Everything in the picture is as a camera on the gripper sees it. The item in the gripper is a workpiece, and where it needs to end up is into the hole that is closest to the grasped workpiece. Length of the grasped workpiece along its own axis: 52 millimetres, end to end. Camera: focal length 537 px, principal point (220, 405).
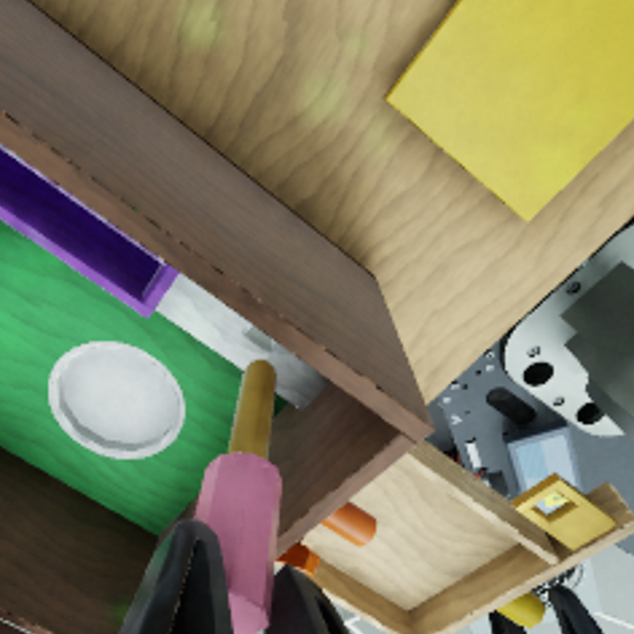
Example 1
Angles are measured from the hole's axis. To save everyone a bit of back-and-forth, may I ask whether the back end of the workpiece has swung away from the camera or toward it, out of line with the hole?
Away
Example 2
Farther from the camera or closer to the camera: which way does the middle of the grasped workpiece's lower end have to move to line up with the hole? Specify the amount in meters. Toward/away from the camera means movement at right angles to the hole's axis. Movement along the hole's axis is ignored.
farther, 0.0024 m
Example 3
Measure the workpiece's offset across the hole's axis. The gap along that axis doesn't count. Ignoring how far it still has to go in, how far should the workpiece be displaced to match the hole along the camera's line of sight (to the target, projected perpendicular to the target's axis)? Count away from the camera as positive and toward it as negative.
+2.4 mm
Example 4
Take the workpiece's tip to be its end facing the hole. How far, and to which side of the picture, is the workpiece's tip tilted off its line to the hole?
2° to the right
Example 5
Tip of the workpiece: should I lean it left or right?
Left.
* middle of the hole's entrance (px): (268, 330)
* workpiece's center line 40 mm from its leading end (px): (234, 535)
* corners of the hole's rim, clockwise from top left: (265, 307), (294, 328), (271, 353), (243, 333)
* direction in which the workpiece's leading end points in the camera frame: [0.15, -0.64, 0.75]
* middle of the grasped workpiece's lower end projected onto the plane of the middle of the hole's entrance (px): (265, 321)
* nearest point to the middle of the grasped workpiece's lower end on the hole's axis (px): (265, 375)
